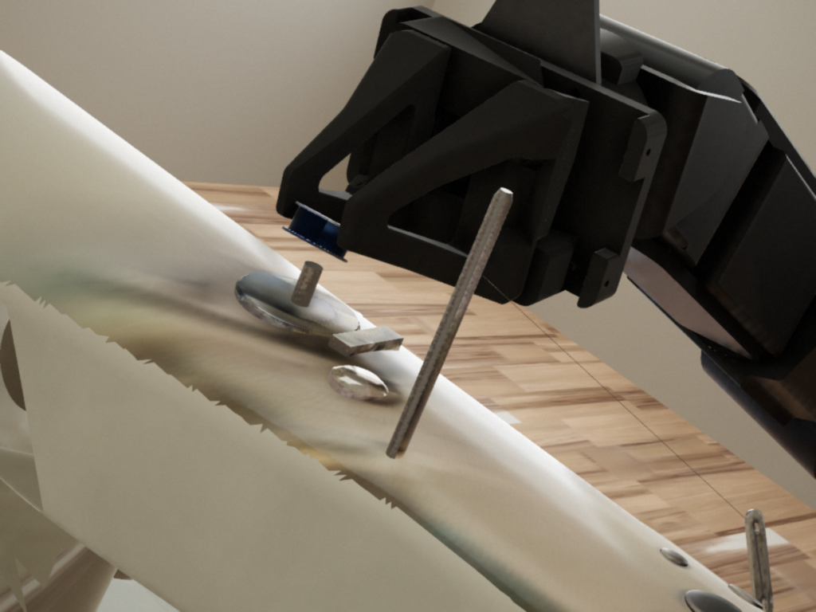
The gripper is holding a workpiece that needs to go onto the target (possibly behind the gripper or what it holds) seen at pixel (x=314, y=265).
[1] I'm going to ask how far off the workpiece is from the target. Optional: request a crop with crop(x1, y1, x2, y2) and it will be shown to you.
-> crop(250, 180, 380, 310)
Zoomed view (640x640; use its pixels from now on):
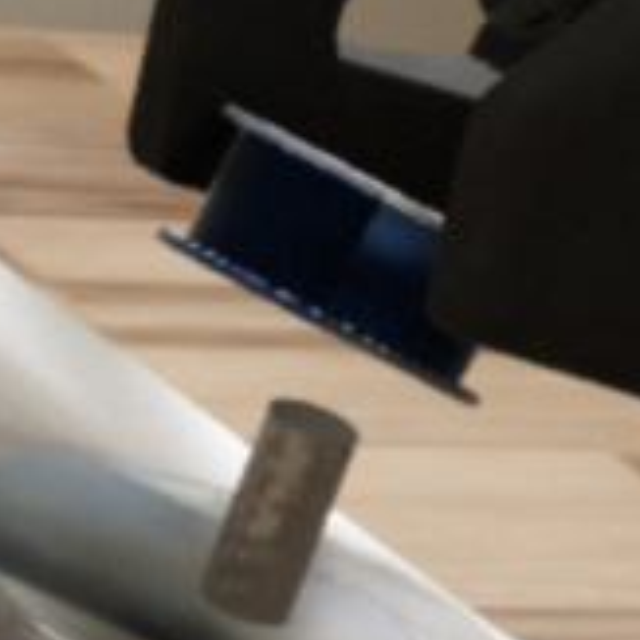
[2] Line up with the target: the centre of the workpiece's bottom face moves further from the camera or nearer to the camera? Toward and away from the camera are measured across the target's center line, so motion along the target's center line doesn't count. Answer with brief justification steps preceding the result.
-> Leading end at (315, 323), target at (314, 421)
Gap along the axis ≈ 5.0 mm
Pushed straight on, it lands at (285, 399)
Its miss has a component of 9.4 px further from the camera
Scale that way ≈ 5.63 px/mm
Offset = 9.4 / 5.63 = 1.7 mm
So: nearer
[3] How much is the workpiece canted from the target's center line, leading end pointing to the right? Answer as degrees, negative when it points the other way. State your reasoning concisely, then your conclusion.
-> Leading end at (315, 323)
10 mm back along its center line: (397, 170)
If it were straight, that would be at (375, 168)
The difference has a component of 20.8 px to the right
At about 17.45 px/mm, that's 20.8 / 17.45 = 1.2 mm
Its upper end leans asin(1.2 / 10) = 7° that way, so its leading end points to the left
So: -7
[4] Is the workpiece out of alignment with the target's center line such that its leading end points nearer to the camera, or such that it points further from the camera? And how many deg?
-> nearer, 17°
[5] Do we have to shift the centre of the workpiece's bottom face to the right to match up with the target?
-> yes
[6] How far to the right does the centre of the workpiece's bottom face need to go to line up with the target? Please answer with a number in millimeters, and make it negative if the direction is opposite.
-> 2.0
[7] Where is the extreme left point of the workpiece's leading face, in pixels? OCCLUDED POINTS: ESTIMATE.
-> (154, 237)
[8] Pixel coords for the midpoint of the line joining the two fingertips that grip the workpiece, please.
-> (312, 138)
